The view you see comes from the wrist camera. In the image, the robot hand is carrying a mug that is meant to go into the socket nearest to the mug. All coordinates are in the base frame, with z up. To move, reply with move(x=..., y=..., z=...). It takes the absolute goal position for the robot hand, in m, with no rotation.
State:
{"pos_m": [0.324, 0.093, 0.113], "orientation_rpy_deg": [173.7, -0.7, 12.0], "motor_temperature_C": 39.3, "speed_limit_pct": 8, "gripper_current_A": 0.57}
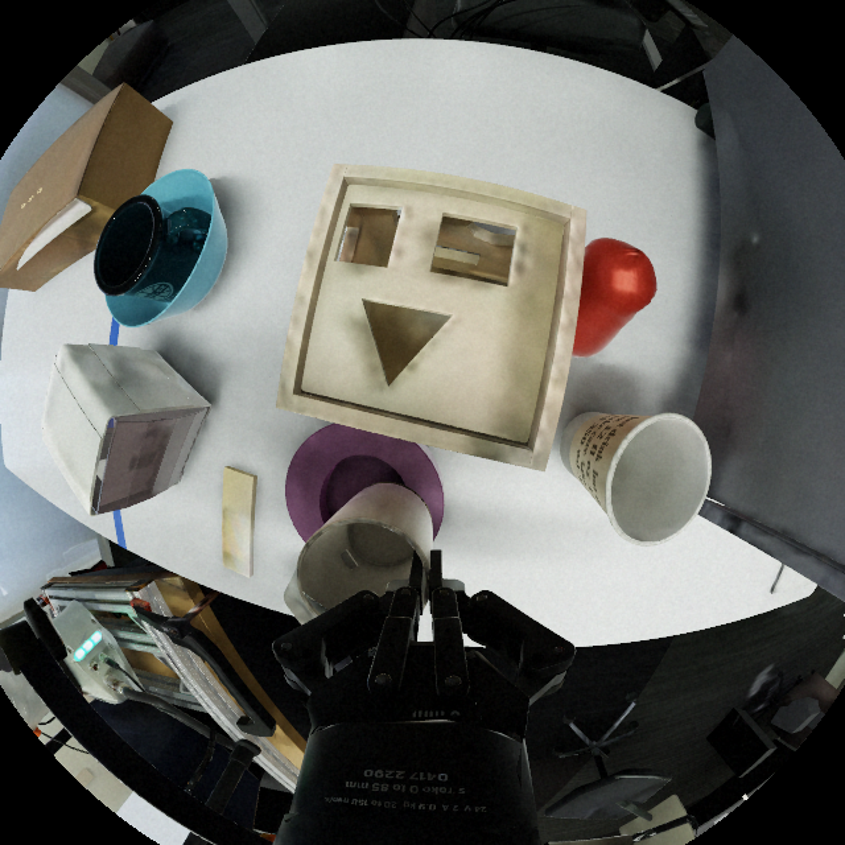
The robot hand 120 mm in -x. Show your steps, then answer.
Now at [0.324, 0.093, 0.113]
Move by [-0.120, 0.000, 0.000]
x: 0.324 - 0.120 = 0.204
y: 0.093 + 0.000 = 0.093
z: 0.113 + 0.000 = 0.113
Answer: move(x=0.204, y=0.093, z=0.113)
